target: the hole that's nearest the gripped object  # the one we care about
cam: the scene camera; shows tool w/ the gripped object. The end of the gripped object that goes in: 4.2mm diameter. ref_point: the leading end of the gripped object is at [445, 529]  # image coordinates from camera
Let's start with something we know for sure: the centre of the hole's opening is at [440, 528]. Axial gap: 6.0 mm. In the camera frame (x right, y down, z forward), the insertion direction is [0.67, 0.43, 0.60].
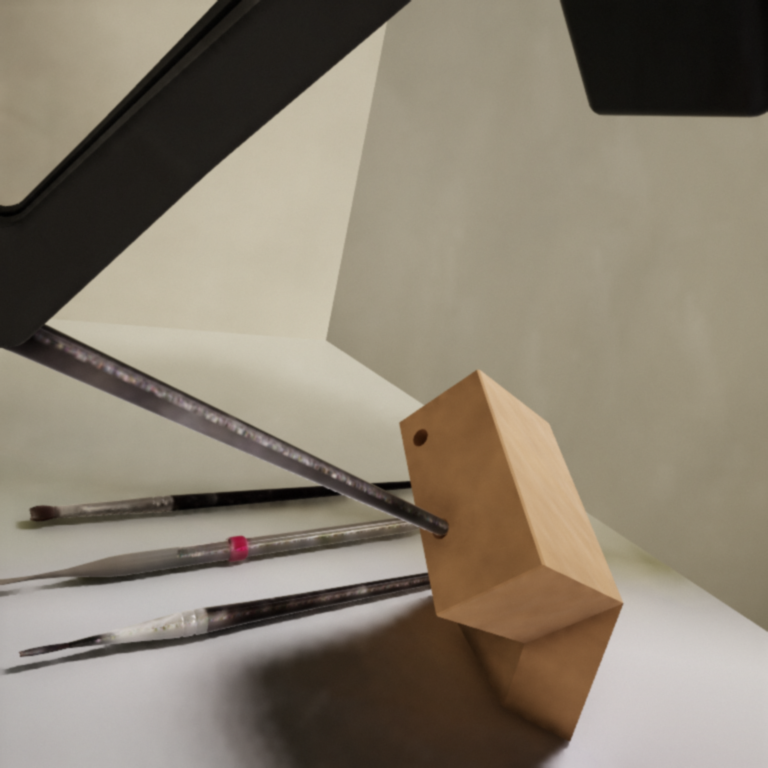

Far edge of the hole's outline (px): [433, 525]
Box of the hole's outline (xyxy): [432, 518, 448, 539]
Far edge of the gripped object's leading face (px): [439, 526]
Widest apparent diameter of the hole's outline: 21 px
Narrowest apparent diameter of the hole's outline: 16 px
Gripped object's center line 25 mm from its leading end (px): [371, 495]
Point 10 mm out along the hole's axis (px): [414, 516]
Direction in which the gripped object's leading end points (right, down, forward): [0.66, 0.43, 0.62]
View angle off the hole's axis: 42°
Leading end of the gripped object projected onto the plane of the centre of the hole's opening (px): [460, 536]
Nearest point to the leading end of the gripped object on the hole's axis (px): [424, 521]
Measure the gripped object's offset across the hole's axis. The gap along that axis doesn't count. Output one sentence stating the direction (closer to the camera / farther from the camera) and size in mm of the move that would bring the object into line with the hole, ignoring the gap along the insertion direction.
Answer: Move it 6.8 mm farther from the camera.
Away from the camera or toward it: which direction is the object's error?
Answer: Toward the camera.
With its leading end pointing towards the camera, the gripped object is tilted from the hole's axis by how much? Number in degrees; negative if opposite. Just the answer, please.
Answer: -1
